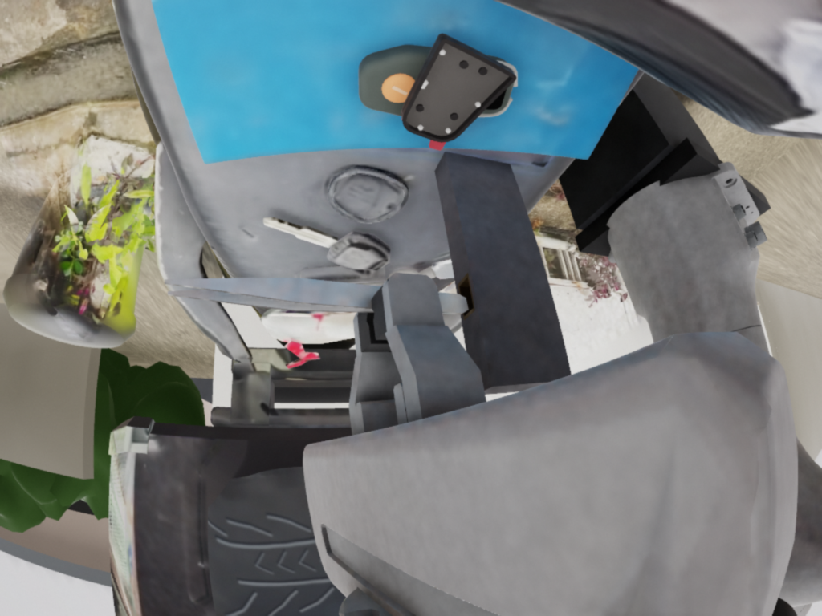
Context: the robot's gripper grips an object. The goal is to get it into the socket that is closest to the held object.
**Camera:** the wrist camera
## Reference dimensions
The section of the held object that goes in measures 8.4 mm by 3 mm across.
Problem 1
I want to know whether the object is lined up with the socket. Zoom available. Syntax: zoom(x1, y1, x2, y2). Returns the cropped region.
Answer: zoom(400, 260, 510, 370)
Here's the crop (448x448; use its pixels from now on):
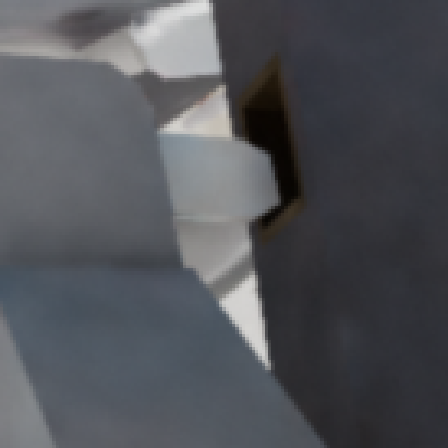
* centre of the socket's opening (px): (270, 149)
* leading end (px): (270, 182)
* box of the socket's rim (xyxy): [242, 68, 300, 230]
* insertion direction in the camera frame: [0.95, 0.04, 0.31]
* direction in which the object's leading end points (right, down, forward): [0.88, 0.05, 0.47]
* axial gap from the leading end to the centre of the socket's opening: 2.3 mm
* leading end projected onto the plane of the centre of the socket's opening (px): (291, 183)
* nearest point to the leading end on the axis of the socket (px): (249, 148)
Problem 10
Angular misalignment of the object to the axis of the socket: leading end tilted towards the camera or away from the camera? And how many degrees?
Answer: away, 10°
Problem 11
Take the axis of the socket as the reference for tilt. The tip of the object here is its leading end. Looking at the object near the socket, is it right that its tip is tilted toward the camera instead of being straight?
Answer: No
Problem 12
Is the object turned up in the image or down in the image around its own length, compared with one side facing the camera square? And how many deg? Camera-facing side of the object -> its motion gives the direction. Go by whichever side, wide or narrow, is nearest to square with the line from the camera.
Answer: up, 25°
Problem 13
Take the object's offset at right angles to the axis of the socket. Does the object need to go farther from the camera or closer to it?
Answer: Farther from the camera, by 5.0 mm.
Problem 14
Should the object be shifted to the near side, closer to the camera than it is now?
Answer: No
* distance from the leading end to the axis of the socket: 6.0 mm
